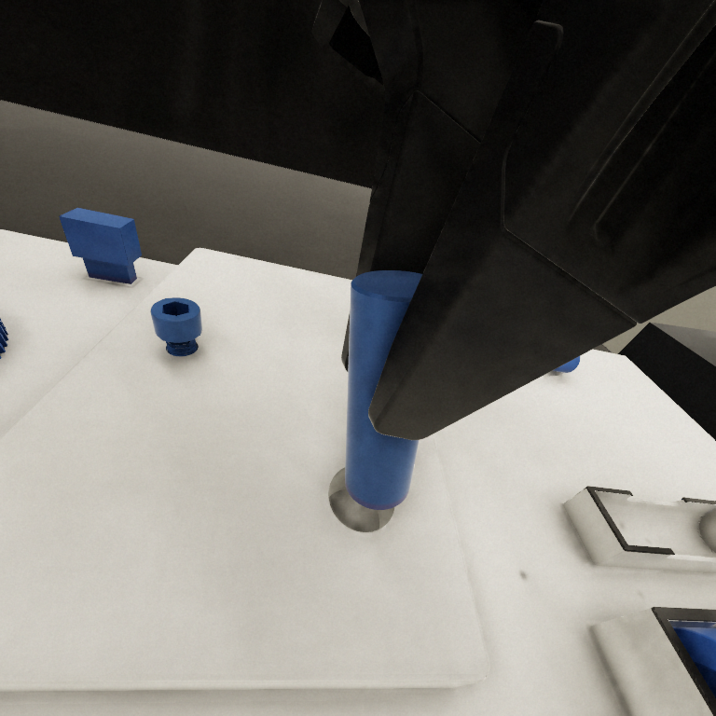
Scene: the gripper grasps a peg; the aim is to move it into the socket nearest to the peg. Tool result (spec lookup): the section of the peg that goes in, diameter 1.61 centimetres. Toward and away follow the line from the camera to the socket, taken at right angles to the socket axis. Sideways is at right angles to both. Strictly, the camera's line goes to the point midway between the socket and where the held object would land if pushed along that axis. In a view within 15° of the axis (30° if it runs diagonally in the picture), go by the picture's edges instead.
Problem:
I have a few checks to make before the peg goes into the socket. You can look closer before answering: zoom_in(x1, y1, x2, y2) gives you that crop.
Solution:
zoom_in(250, 250, 630, 630)
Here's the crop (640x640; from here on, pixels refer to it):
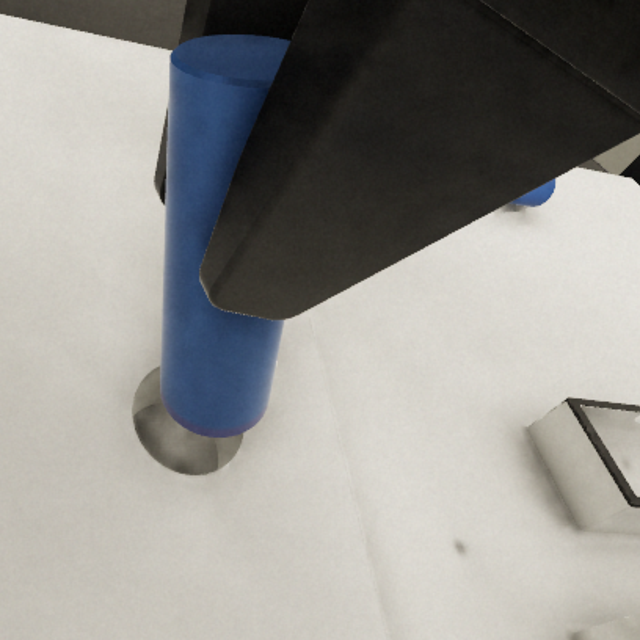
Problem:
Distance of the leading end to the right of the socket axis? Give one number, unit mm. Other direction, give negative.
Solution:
1.6
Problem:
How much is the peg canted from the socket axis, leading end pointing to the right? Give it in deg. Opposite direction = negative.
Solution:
14.2
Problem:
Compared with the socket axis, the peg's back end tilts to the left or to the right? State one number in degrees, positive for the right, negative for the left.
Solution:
-14.2
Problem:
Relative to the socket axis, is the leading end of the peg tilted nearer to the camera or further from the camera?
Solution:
nearer
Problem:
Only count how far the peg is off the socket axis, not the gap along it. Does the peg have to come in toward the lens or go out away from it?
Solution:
in
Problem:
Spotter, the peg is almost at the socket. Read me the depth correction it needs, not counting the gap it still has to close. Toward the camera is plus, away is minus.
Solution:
+3.0 mm
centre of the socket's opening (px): (189, 413)
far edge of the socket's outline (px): (212, 370)
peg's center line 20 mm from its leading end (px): (225, 285)
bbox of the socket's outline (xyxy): [133, 361, 243, 474]
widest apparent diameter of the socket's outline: 118 px
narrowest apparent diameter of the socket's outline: 104 px
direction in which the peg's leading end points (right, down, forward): [-0.04, 0.86, 0.51]
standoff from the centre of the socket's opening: 4.1 mm
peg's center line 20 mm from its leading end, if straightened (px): (258, 307)
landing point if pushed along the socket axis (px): (207, 402)
